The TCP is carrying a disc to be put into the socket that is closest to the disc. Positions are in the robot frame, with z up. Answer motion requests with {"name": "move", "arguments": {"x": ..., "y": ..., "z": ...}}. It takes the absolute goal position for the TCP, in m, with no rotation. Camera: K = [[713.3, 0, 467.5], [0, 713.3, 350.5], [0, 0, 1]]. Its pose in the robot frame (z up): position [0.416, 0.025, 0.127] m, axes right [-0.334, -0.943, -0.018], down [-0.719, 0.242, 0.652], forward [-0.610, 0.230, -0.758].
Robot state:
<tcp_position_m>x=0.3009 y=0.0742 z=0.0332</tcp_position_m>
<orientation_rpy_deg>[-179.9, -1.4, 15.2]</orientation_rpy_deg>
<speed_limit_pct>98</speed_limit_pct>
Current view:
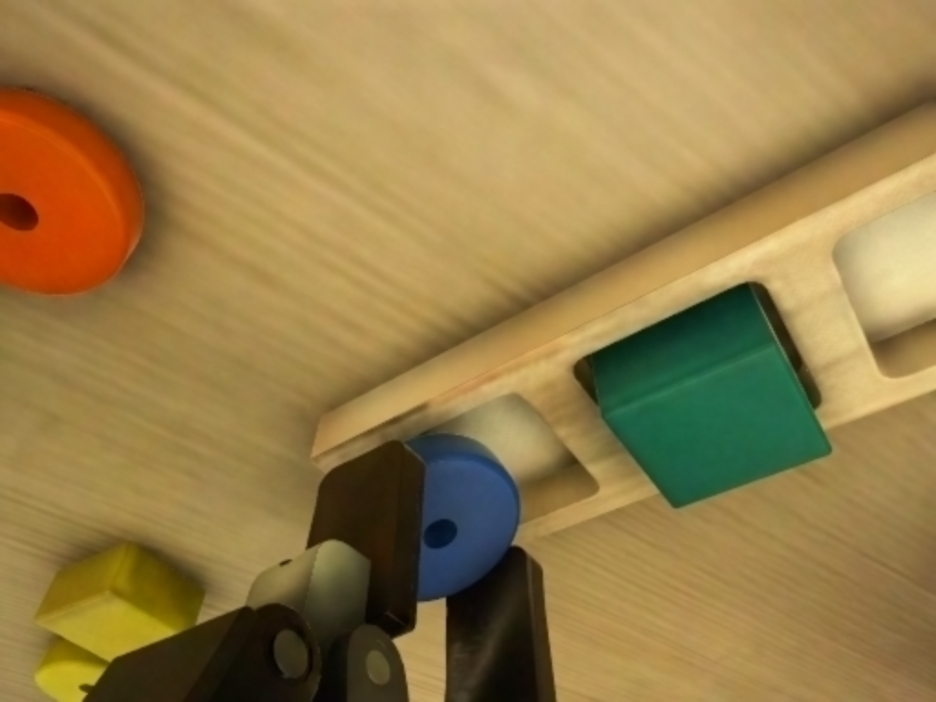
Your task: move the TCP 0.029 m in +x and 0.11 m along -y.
{"name": "move", "arguments": {"x": 0.3299, "y": -0.0358, "z": 0.0332}}

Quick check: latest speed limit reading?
98%
